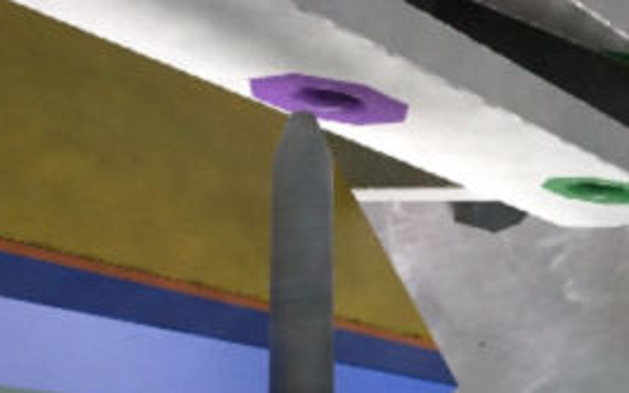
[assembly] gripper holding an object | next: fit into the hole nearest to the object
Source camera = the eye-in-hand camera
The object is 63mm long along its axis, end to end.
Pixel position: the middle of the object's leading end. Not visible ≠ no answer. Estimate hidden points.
(302, 112)
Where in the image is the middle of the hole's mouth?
(328, 101)
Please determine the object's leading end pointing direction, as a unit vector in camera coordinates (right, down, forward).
[-0.02, -0.95, 0.32]
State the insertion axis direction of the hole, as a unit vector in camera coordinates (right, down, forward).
[0.16, -0.92, 0.35]
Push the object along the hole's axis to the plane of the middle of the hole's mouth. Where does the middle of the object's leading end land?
(309, 76)
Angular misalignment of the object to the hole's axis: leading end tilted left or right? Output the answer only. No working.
Left
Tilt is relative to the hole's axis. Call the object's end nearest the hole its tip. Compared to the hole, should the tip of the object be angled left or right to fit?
Right.
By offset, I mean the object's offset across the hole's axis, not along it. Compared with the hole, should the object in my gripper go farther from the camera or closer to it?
It should go farther from the camera.
